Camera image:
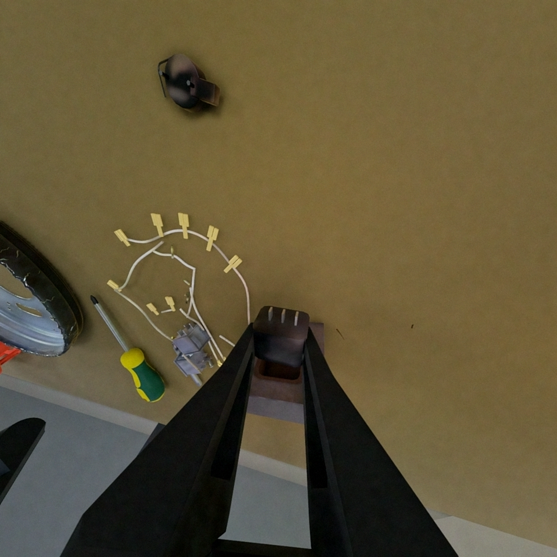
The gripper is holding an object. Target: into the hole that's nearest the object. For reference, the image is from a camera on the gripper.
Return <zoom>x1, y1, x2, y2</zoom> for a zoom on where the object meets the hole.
<zoom>170, 270, 390, 490</zoom>
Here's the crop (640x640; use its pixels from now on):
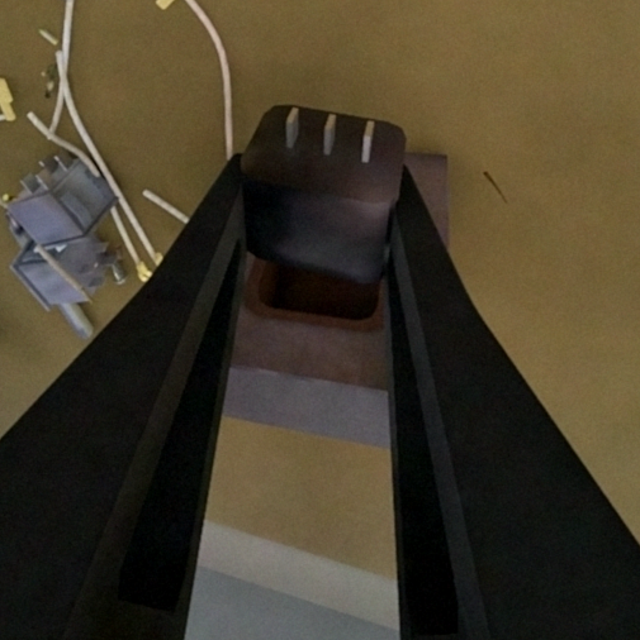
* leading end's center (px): (322, 225)
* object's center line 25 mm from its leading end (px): (326, 132)
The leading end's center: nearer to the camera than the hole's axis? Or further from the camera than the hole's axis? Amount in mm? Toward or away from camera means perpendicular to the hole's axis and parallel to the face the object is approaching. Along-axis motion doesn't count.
nearer, 15.4 mm
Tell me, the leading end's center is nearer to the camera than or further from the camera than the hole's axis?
nearer
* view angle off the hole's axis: 35°
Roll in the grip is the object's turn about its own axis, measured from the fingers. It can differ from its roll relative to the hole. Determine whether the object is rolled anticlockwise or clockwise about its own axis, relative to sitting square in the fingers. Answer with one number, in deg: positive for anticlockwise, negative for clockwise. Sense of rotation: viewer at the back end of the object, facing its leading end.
-11
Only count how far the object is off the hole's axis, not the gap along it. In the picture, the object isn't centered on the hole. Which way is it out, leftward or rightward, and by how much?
Rightward, 1.4 mm
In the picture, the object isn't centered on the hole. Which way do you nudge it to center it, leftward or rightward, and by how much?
Leftward, 1.4 mm
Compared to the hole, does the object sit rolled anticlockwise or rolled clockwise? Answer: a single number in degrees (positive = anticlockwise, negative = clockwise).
-3
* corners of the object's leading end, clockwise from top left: (272, 175), (397, 200), (385, 289), (238, 254)
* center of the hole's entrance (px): (321, 270)
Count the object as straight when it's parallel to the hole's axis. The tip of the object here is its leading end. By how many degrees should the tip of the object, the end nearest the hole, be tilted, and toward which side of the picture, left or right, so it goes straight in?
6° to the right
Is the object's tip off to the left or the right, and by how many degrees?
The left, 6°
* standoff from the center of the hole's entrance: 36.1 mm
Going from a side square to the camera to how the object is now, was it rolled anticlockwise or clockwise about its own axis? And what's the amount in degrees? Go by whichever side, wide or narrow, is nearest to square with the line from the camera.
clockwise, 11°
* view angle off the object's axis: 39°
